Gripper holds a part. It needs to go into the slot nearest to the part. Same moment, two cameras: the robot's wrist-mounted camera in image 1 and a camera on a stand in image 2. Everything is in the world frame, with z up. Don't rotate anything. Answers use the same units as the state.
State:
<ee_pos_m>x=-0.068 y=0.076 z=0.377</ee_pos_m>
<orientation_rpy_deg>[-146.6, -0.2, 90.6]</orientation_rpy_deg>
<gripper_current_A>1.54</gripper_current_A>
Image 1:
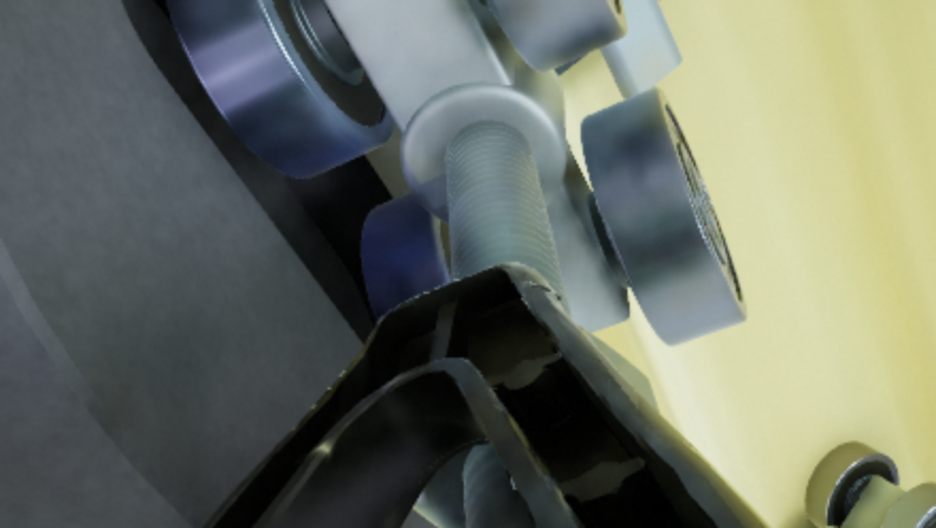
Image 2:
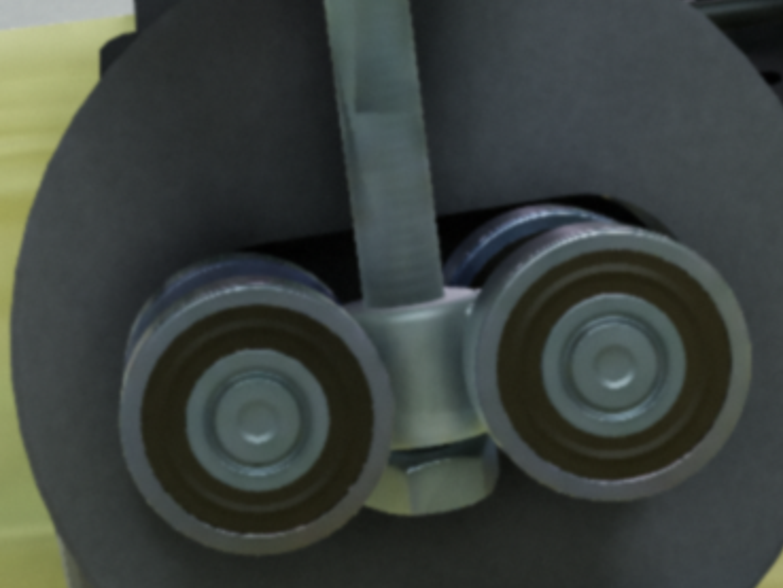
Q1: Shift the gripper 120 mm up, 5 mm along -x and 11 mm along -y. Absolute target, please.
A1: x=-0.073 y=0.065 z=0.497
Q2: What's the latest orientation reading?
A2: [-146.6, -0.2, 90.6]
